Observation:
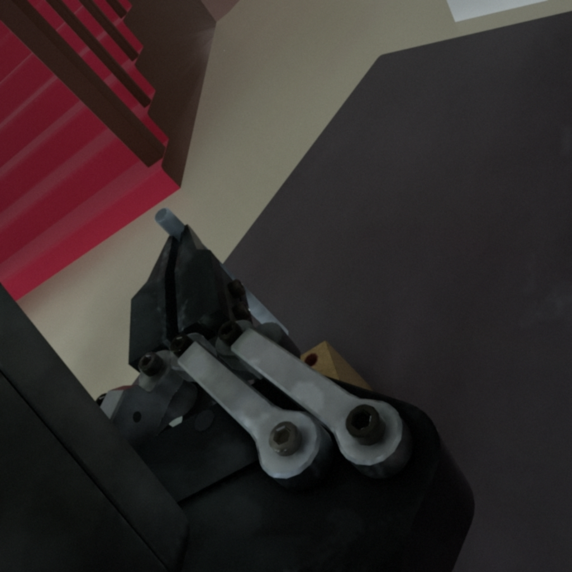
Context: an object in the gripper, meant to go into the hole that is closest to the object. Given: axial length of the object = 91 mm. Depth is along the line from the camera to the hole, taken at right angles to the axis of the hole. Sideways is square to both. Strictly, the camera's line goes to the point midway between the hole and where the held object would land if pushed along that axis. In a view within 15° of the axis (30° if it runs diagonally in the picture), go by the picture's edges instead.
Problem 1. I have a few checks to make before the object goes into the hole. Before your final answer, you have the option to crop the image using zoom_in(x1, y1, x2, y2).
zoom_in(220, 280, 330, 390)
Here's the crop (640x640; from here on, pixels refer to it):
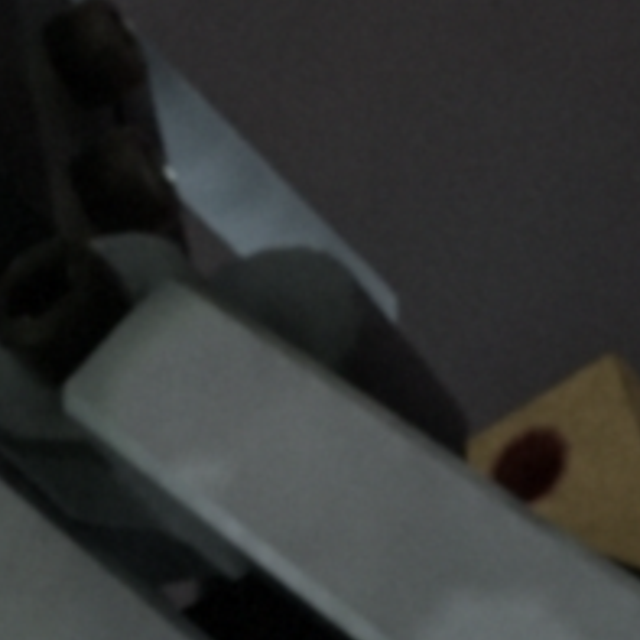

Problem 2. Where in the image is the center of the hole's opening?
(528, 468)

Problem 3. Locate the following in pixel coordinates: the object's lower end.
(366, 320)

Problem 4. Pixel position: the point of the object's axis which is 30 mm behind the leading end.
(182, 138)

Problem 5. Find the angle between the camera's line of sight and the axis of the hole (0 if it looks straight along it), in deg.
46°

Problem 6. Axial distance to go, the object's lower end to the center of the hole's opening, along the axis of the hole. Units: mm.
20.0 mm

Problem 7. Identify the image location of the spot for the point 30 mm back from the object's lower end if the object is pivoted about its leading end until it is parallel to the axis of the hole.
(140, 106)

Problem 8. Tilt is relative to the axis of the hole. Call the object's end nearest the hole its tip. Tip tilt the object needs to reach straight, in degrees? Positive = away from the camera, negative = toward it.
-11°

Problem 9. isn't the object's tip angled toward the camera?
no

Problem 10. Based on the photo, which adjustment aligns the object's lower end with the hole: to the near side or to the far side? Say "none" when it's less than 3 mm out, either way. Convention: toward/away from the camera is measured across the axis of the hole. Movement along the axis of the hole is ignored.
near side
